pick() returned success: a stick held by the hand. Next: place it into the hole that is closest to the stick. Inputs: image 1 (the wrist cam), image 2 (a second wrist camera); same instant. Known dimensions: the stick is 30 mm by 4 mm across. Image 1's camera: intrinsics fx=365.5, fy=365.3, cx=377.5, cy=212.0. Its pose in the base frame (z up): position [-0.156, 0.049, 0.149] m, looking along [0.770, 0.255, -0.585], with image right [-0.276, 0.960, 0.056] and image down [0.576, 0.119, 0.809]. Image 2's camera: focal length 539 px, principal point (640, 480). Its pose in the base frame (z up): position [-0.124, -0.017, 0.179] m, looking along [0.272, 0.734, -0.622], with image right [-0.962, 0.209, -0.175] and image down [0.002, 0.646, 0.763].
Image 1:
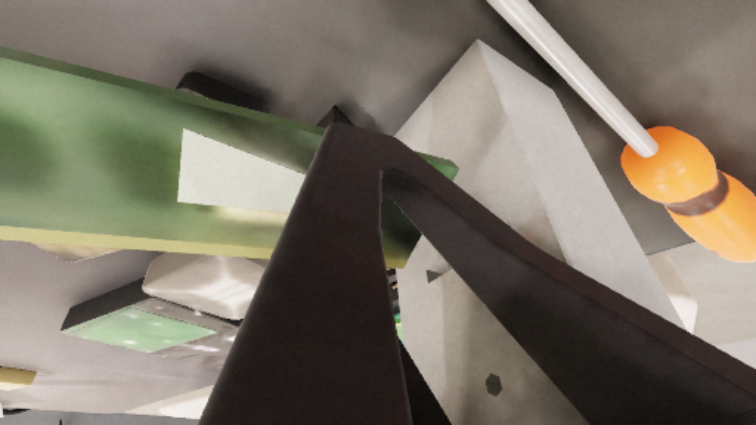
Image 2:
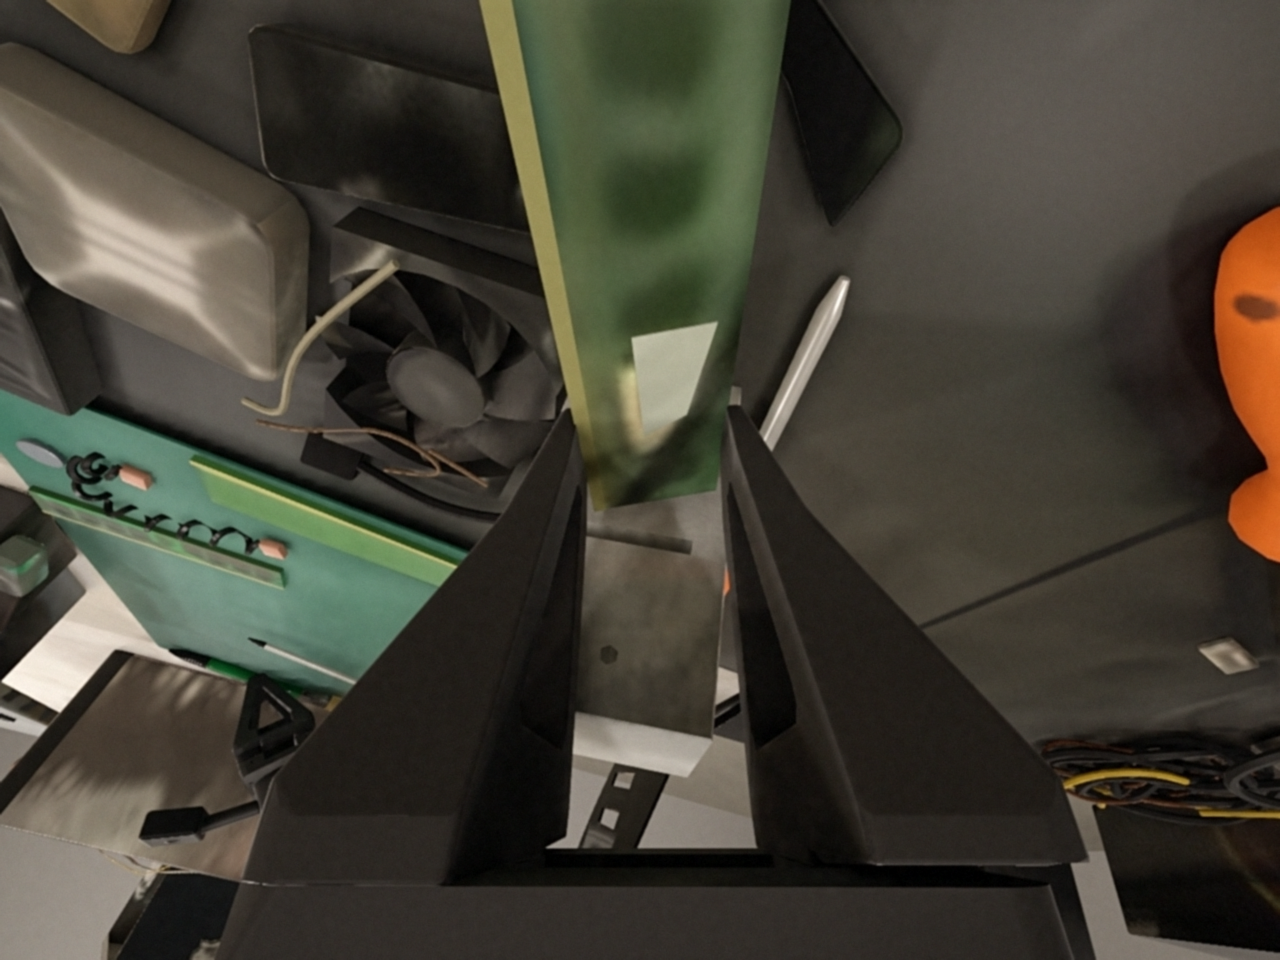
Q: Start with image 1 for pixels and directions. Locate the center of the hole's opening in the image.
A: (463, 252)
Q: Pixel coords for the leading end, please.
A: (426, 218)
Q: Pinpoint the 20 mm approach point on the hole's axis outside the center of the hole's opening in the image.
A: (400, 233)
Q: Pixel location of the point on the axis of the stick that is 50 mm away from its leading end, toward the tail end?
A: (195, 182)
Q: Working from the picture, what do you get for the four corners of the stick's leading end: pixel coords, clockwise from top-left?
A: (451, 160), (460, 169), (403, 268), (398, 257)
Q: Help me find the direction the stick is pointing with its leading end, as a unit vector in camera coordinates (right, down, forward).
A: [0.88, 0.13, 0.46]
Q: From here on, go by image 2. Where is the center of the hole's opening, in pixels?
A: (633, 537)
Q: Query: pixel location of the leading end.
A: (654, 494)
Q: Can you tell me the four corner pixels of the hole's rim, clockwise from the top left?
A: (578, 519), (692, 540), (690, 555), (573, 534)
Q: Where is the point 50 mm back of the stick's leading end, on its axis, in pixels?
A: (648, 337)
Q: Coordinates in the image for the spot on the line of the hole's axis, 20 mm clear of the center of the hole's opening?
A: (638, 490)
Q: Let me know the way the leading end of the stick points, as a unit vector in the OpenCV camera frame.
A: [0.04, 0.54, 0.84]
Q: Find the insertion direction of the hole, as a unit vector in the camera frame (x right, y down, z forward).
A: [-0.07, 0.62, 0.78]
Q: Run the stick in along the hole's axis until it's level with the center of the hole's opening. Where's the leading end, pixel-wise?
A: (649, 527)
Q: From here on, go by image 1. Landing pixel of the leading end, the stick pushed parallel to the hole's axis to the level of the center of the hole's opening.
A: (470, 233)
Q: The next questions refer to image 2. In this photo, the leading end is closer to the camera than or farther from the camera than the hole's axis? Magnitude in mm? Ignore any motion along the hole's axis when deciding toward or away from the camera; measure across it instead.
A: farther, 4 mm
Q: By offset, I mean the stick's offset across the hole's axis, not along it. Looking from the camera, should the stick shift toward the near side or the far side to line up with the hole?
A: Near side
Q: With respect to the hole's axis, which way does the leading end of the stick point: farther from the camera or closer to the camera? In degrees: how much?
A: farther, 6°
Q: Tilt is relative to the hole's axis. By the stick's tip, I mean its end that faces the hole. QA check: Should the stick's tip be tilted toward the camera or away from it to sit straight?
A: The tip should be tilted 6° toward the camera.
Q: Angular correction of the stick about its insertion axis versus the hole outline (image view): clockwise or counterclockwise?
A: clockwise
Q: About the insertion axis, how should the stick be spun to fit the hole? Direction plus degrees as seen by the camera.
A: CW 20°
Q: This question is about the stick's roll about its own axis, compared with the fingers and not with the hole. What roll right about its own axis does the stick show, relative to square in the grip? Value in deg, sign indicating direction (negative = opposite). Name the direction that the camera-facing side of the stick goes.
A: +10
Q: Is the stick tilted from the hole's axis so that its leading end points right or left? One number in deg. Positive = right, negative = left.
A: +5
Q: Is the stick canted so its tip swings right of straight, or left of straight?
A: Right
